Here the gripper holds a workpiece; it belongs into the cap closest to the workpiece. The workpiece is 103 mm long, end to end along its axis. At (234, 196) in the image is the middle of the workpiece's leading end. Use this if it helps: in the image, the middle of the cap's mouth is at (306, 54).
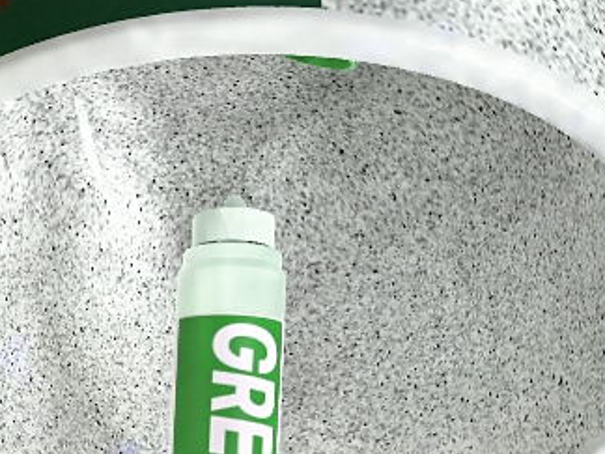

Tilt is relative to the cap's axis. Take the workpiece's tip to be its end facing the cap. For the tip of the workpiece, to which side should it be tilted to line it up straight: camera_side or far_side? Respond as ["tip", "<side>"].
["tip", "camera_side"]
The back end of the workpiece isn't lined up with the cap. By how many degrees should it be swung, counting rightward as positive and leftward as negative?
-14°
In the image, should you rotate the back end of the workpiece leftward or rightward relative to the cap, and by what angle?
Leftward, 14°
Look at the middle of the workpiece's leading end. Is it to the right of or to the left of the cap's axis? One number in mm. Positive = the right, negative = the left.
-4.4
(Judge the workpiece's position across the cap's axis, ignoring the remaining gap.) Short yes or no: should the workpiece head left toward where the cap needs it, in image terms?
No
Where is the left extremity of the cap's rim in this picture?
(262, 42)
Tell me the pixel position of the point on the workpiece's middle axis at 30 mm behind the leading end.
(226, 378)
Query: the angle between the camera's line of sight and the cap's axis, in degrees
79°
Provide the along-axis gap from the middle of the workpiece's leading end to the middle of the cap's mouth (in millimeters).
23.2 mm
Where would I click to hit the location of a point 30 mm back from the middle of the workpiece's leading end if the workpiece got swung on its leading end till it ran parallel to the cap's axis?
(181, 372)
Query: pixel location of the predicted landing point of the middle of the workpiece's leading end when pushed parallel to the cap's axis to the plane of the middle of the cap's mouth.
(279, 48)
